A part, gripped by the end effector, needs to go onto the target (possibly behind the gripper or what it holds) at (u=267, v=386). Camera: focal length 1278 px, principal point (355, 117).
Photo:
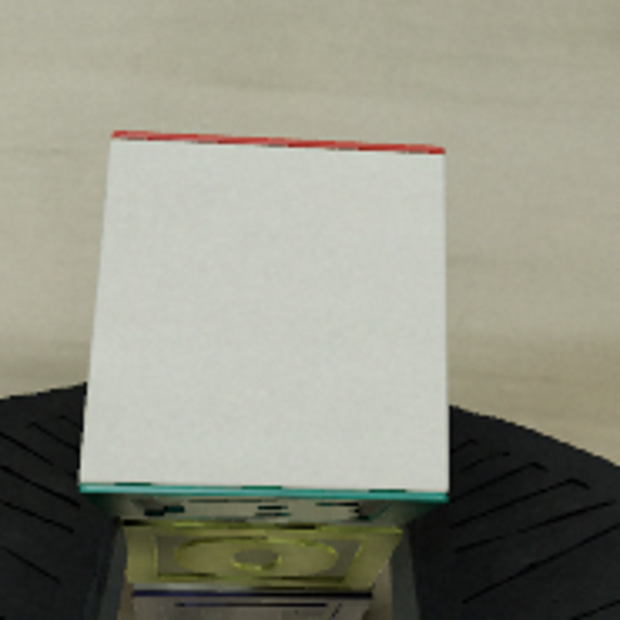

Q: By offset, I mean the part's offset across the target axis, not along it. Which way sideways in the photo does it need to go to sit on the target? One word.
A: right
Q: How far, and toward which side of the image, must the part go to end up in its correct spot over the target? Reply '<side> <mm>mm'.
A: right 0.7mm
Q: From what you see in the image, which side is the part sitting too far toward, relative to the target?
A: The left
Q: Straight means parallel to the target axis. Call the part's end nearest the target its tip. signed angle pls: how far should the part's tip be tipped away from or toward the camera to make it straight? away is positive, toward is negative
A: -10°
